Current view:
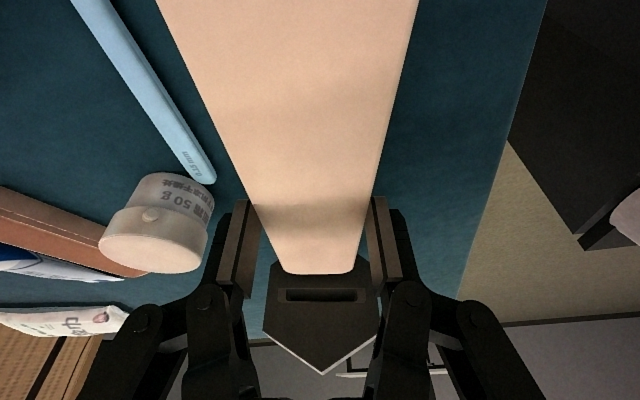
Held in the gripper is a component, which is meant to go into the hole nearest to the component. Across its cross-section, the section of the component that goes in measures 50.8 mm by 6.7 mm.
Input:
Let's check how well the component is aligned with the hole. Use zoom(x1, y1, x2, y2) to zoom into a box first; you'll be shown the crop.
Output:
zoom(80, 0, 450, 370)
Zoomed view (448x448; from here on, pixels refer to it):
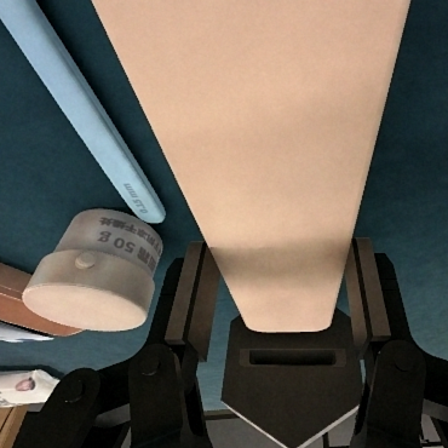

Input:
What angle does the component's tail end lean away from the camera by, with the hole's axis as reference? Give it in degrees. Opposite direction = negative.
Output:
-4

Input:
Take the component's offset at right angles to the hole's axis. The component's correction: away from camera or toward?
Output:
Toward the camera.

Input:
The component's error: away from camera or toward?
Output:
Away from the camera.

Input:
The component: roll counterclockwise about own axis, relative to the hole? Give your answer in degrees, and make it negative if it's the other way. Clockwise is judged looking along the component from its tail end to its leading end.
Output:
1

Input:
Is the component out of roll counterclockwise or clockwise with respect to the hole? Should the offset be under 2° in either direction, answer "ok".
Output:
ok
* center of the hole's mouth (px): (292, 357)
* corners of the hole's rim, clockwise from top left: (249, 350), (335, 350), (336, 365), (248, 365)
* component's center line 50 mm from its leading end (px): (285, 295)
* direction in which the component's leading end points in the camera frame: [0.03, 0.54, 0.84]
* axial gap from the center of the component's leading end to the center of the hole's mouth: 0.0064 m
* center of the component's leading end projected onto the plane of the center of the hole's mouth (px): (289, 331)
